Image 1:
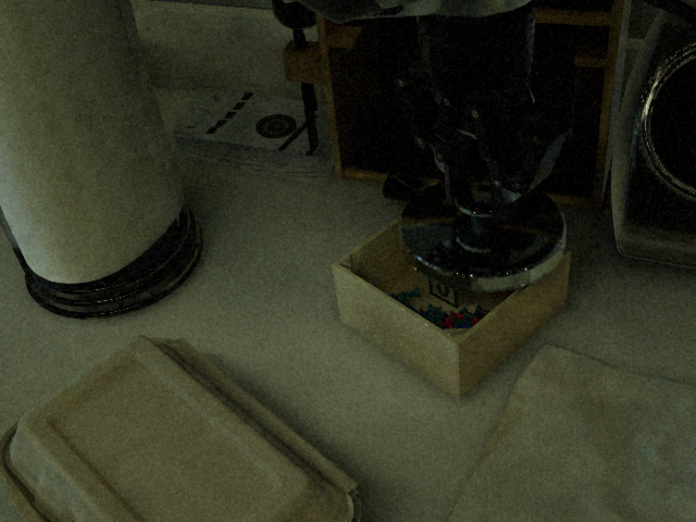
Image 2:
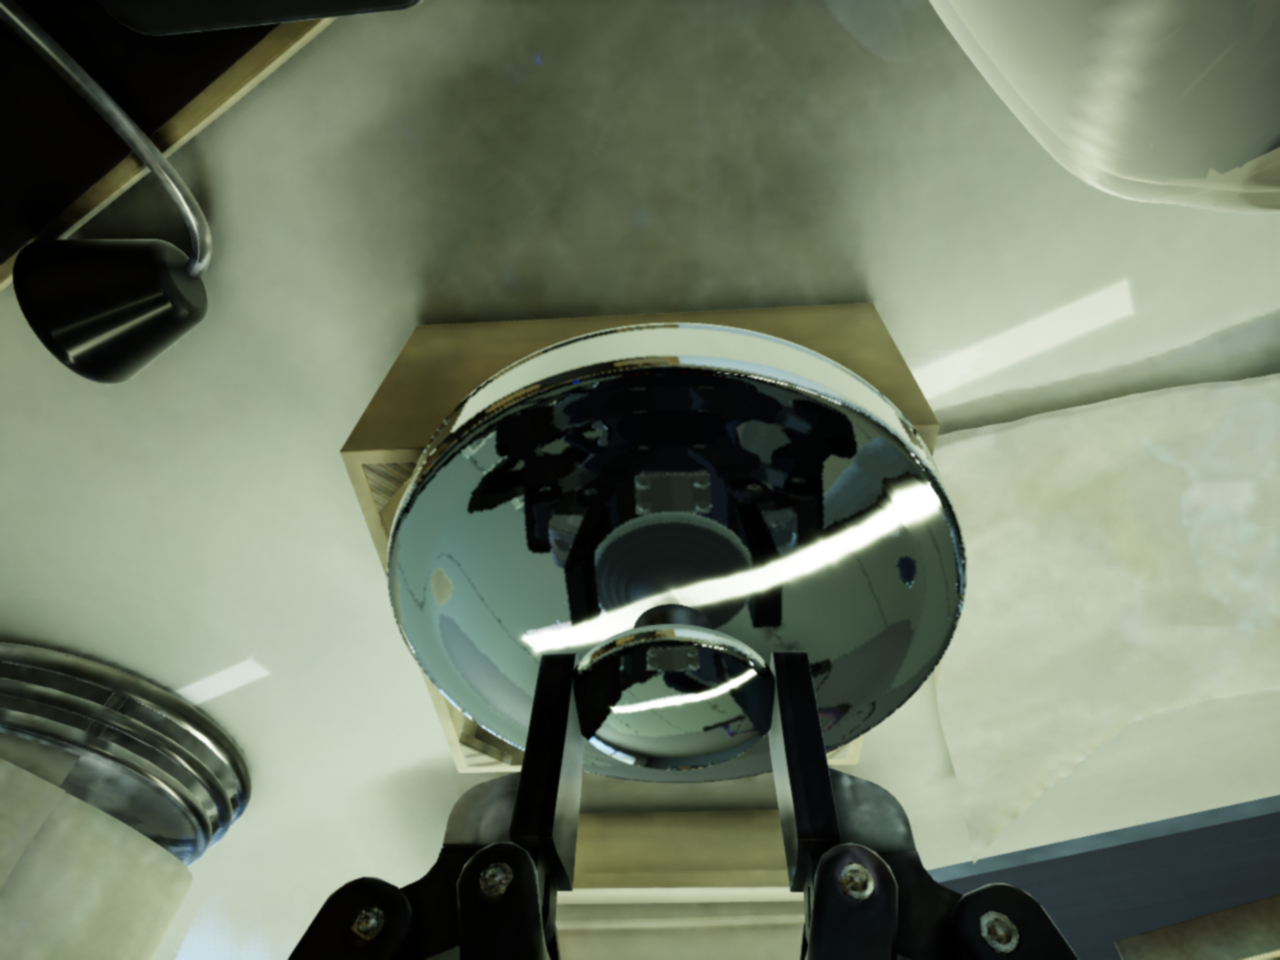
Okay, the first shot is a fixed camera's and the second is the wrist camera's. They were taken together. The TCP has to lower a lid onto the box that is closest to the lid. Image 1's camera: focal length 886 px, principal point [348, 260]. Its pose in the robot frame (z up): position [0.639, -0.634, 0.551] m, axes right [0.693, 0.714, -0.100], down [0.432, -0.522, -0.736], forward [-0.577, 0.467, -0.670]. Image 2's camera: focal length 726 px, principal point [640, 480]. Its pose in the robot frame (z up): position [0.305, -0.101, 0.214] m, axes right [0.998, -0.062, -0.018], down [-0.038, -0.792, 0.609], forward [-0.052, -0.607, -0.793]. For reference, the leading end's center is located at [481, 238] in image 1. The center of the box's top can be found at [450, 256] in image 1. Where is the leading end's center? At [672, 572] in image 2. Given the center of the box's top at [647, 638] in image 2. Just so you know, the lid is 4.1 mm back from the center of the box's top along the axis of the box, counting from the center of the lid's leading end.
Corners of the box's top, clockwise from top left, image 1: [331, 264], [442, 183], [571, 249], [459, 345]
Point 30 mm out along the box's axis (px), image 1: [449, 227]
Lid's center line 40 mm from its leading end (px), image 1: [482, 196]
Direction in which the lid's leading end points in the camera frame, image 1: [0.07, 0.77, 0.63]
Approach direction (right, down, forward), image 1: [0.10, 0.74, 0.67]
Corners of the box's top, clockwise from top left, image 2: [330, 449], [942, 423], [864, 767], [458, 774]
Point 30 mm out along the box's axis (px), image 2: [646, 736]
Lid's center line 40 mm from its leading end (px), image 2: [672, 709]
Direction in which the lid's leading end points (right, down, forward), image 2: [0.04, -0.56, 0.82]
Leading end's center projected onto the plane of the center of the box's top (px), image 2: [671, 561]
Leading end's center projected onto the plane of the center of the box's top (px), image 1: [481, 242]

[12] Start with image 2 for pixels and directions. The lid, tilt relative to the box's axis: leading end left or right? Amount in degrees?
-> Right, 1 degree

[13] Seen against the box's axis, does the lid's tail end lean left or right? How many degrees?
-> Left, 1 degree

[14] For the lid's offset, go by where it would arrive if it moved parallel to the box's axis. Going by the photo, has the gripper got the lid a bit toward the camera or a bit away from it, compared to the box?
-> A bit toward the camera, 28.7 mm.

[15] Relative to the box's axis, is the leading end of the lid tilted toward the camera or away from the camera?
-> Away

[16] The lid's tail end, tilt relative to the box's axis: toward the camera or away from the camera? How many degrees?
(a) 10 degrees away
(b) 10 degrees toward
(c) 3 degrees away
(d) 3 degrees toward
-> d
